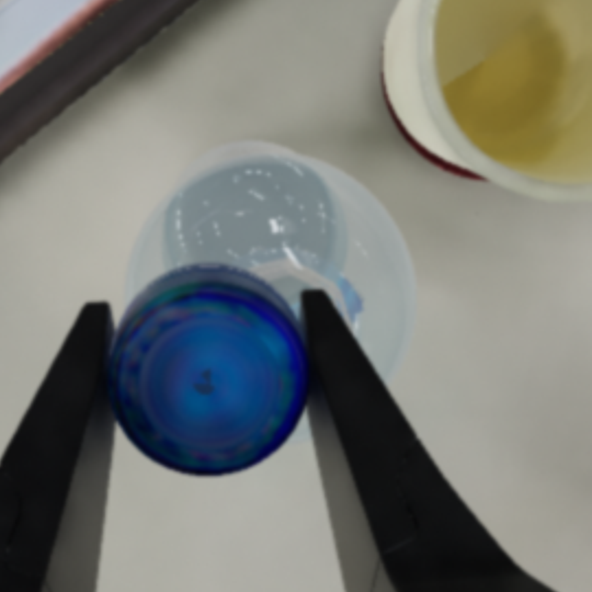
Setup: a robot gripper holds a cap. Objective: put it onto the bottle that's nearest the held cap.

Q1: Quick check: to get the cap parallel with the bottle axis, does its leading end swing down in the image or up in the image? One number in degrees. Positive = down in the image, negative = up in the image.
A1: 2.8

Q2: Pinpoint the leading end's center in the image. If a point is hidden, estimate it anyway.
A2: [209, 354]

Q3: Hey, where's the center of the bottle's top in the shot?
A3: [283, 340]

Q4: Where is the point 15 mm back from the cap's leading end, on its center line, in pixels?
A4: [209, 383]

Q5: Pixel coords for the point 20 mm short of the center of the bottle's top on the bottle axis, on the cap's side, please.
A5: [291, 369]

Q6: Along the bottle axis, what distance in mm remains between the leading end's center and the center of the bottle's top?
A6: Hard to tell when looking along the axis: roughly 0 to 15 mm. A side view would help.

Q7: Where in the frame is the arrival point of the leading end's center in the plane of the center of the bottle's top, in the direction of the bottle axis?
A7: [209, 337]

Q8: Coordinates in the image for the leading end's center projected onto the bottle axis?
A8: [287, 356]
